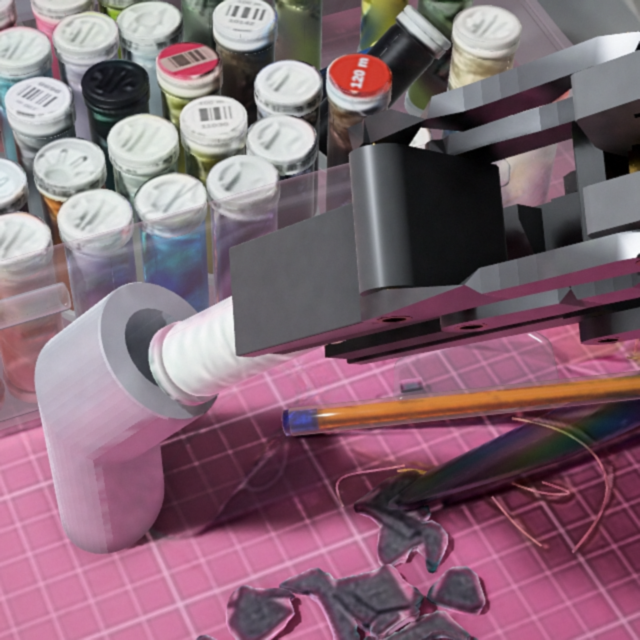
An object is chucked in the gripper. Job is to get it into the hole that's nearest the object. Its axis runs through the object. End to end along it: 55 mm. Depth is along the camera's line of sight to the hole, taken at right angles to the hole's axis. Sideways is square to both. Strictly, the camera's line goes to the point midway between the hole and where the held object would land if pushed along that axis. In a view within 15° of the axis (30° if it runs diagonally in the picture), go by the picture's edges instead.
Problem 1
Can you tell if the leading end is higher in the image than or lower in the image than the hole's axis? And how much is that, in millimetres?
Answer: 5.7 mm lower

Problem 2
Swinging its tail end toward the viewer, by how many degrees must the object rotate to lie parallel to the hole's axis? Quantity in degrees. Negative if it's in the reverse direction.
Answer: -6

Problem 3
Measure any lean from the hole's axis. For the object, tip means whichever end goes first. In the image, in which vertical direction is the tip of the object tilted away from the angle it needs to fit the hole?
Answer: Up

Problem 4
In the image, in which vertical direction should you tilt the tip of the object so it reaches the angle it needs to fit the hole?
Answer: Down
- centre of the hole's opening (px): [163, 349]
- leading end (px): [181, 366]
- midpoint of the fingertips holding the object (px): [307, 305]
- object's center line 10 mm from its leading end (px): [207, 352]
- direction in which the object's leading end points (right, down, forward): [-0.65, 0.33, 0.69]
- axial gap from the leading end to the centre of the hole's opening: 3.2 mm
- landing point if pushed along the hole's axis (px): [173, 371]
